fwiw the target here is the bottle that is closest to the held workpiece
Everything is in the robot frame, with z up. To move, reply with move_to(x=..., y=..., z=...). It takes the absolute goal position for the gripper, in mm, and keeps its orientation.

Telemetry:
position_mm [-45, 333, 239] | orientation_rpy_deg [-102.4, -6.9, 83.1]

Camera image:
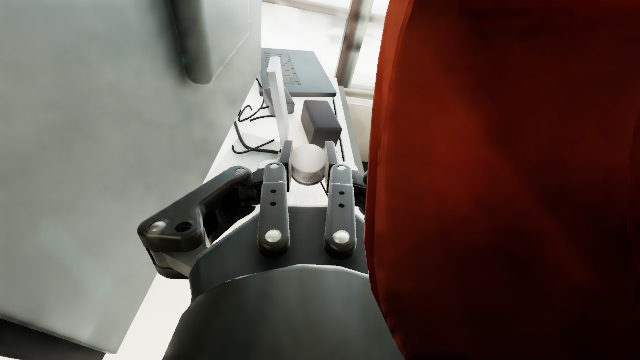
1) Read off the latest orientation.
[-102.4, -6.9, 83.1]
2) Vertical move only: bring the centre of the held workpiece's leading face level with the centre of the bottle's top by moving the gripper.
move_to(x=-45, y=333, z=204)
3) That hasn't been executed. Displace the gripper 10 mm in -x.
move_to(x=-55, y=333, z=239)
